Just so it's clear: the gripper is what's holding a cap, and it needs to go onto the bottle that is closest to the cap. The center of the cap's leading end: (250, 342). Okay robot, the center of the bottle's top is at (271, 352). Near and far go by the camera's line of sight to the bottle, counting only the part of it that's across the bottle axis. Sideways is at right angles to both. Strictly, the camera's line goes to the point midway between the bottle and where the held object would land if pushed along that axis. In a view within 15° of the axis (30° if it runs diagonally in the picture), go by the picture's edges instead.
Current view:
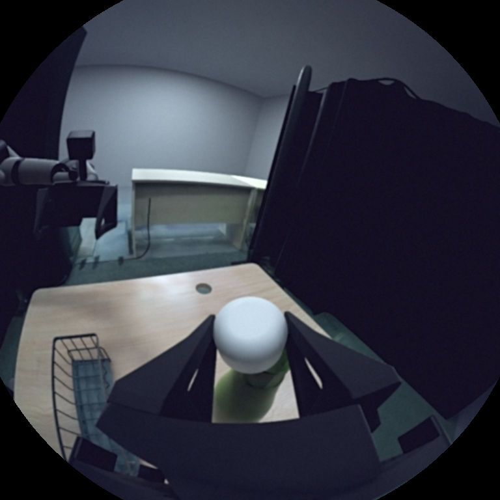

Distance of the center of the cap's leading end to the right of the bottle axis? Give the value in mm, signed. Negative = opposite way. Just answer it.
-15.6
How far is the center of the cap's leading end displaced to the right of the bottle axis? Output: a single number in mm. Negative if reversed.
-15.6
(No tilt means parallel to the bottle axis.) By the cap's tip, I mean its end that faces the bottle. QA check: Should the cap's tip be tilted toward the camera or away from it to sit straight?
The tip should be tilted 14.9° toward the camera.
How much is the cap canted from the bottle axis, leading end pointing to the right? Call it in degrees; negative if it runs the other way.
7.7
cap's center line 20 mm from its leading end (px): (250, 328)
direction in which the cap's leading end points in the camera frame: [0.00, 0.79, 0.62]
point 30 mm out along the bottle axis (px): (286, 326)
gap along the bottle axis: 8.4 mm
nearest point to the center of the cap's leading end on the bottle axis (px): (275, 345)
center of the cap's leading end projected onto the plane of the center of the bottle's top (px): (247, 349)
